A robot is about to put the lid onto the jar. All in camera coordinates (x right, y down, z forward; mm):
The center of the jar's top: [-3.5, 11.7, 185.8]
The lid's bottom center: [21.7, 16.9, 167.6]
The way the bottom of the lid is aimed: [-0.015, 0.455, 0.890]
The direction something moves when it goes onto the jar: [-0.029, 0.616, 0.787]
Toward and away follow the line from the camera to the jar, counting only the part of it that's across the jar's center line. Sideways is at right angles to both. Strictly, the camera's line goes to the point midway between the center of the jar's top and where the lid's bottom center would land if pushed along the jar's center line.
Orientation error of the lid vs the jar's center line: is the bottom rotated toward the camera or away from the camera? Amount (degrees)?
Away, 11°
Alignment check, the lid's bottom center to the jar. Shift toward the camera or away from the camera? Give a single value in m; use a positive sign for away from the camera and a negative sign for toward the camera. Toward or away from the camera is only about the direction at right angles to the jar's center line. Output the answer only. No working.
0.012
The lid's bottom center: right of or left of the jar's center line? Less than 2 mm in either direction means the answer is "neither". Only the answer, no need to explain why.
Right
